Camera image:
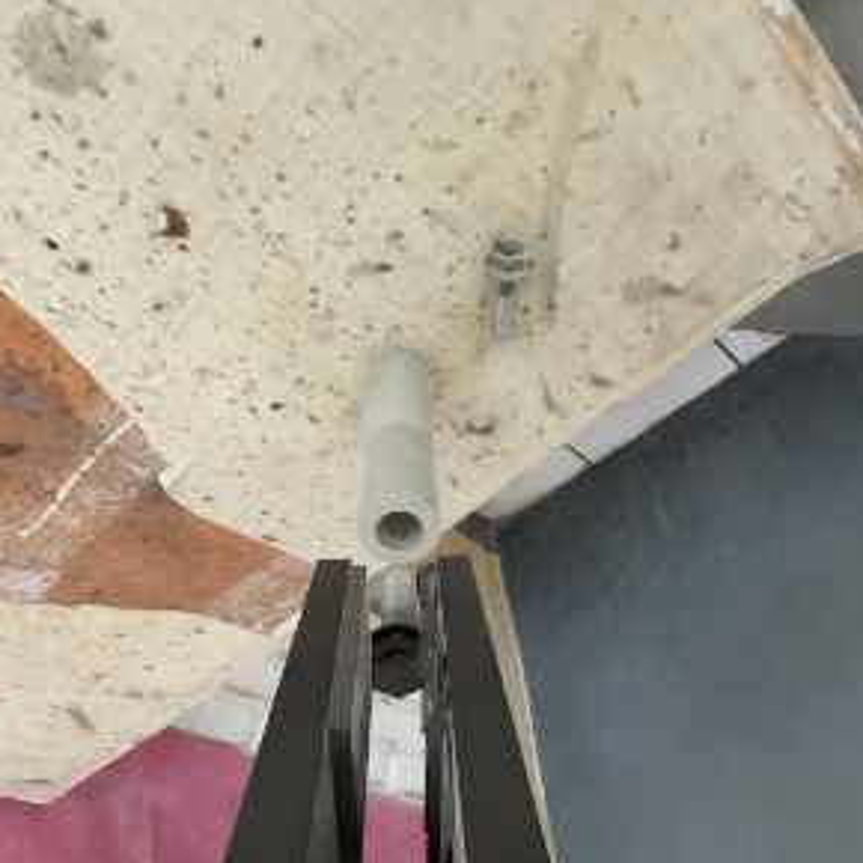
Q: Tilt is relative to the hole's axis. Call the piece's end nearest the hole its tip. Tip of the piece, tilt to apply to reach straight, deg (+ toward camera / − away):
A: 10°
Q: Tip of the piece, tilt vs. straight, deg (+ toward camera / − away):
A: -10°
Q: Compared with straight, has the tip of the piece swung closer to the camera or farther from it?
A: farther
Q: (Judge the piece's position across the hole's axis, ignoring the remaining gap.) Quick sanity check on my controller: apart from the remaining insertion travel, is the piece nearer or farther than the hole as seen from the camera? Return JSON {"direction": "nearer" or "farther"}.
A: {"direction": "nearer"}
